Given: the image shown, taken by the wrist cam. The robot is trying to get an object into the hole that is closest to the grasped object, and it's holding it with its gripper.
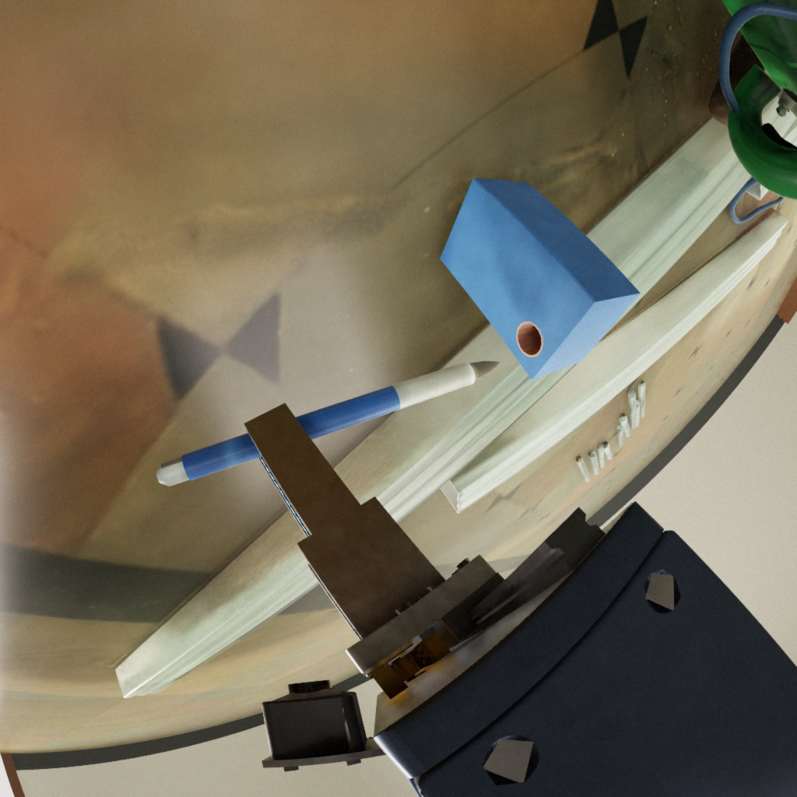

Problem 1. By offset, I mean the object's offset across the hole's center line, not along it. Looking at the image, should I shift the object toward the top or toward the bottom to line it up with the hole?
Shift it toward the top of the image.

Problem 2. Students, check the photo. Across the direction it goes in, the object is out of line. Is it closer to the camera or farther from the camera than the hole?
Farther

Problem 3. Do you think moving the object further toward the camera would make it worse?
No

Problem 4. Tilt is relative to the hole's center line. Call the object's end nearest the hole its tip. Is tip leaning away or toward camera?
toward

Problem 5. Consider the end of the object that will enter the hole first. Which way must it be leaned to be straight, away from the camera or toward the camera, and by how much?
Away from the camera, 7.5°
